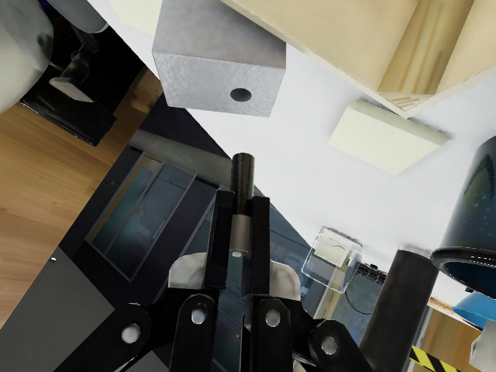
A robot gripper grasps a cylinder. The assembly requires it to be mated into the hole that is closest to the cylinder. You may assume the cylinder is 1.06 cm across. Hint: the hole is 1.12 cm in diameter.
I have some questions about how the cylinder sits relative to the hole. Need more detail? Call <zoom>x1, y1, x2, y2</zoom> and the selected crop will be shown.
<zoom>130, 20, 340, 230</zoom>
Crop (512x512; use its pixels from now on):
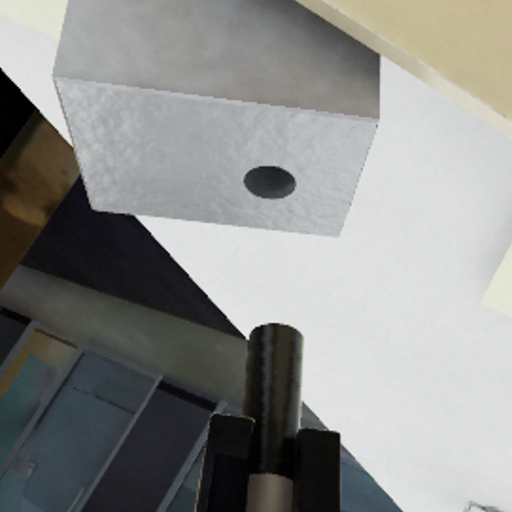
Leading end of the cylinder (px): x=276, y=337
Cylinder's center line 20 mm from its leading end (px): x=269, y=433
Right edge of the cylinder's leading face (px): x=304, y=340
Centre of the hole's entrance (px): x=270, y=183
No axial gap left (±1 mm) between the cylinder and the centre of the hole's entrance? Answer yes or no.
No
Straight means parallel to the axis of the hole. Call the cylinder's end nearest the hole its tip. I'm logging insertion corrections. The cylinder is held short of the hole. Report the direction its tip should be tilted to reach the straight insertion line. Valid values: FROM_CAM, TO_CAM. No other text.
TO_CAM
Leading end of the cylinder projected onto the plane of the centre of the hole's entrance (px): x=287, y=173
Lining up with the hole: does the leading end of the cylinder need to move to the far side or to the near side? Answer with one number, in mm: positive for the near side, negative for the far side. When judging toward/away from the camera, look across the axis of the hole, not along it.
-3.7
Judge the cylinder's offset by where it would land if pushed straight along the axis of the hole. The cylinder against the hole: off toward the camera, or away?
toward the camera
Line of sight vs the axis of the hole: 53°
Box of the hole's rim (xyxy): [243, 165, 296, 199]
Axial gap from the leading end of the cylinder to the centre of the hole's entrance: 37.5 mm
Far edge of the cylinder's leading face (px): x=275, y=352
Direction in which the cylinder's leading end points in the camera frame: [0.05, -0.89, 0.45]
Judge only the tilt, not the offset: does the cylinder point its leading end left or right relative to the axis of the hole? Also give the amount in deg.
0°
